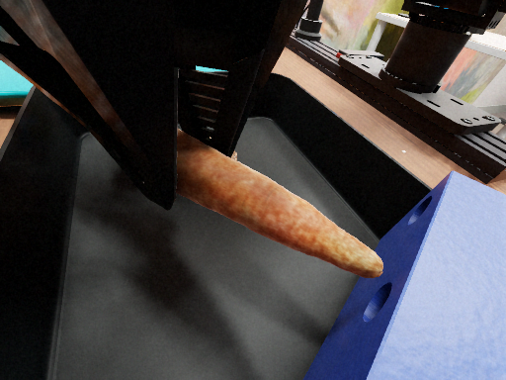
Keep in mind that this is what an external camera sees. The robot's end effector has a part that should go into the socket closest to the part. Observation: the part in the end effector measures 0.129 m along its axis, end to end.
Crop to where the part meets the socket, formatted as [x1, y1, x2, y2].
[260, 170, 460, 370]
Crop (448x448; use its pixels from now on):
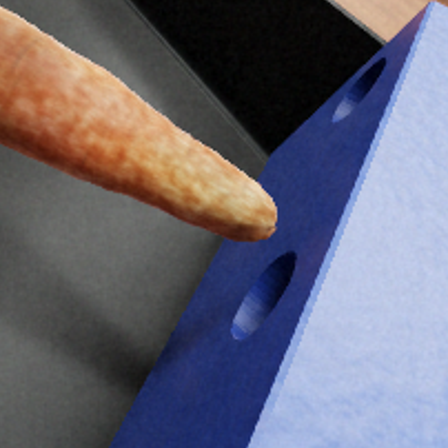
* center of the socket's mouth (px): (262,294)
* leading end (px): (276,229)
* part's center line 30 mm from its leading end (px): (70,118)
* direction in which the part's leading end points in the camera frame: [0.82, 0.42, -0.38]
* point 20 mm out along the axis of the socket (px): (129,194)
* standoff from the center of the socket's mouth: 3.2 mm
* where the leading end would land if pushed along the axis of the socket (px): (301,246)
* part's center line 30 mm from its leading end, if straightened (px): (84,96)

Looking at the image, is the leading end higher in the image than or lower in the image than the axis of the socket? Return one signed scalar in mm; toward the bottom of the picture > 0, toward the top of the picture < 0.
-7.9

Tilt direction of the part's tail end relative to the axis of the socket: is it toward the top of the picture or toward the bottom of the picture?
down

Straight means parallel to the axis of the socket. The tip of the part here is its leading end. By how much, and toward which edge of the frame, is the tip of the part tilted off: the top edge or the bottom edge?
8° toward the top edge
